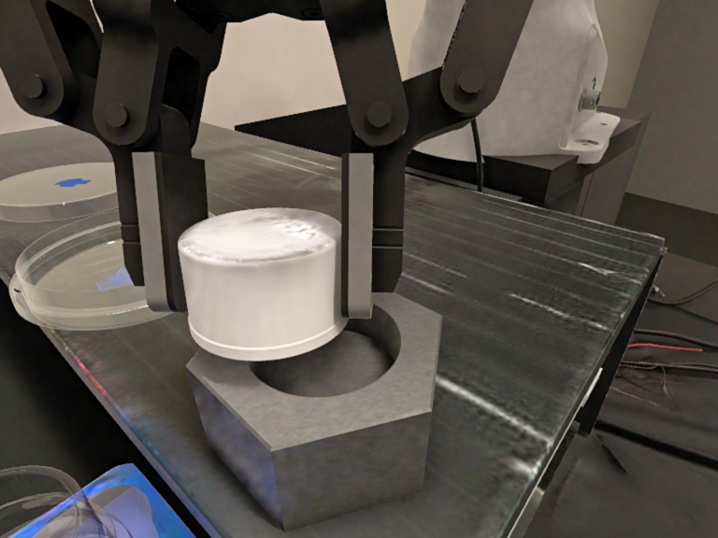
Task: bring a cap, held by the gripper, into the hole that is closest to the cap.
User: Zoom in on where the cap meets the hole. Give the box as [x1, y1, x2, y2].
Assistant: [70, 108, 500, 538]
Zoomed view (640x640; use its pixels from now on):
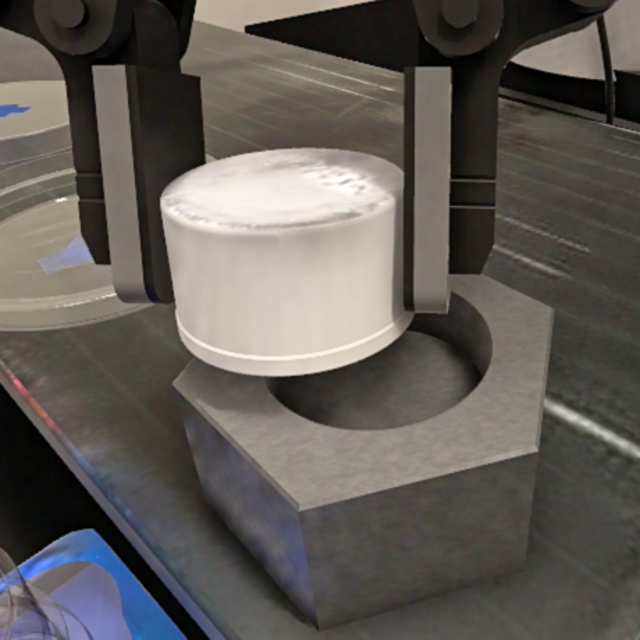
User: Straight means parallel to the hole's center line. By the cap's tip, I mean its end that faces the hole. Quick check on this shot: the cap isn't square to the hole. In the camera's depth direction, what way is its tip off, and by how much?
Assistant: Toward the camera, 6°
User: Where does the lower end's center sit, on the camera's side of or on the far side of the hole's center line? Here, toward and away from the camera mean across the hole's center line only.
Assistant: far side
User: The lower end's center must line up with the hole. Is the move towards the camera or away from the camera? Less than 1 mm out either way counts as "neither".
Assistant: towards
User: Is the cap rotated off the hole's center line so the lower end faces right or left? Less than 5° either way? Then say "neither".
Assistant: neither
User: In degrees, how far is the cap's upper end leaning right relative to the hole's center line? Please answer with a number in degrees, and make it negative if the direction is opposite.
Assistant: 1
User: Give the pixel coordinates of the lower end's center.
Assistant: (301, 306)
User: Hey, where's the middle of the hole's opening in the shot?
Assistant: (377, 341)
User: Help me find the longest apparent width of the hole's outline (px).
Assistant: 234 px
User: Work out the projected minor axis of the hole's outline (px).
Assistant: 152 px
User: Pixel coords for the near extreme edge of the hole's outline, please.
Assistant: (392, 429)
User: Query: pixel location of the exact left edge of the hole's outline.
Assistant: (259, 356)
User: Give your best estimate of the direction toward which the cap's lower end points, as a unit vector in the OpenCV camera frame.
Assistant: [0.00, 0.91, 0.42]
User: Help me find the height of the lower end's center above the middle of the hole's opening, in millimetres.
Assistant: 7.7 mm
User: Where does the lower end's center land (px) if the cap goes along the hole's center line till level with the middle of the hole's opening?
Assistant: (306, 340)
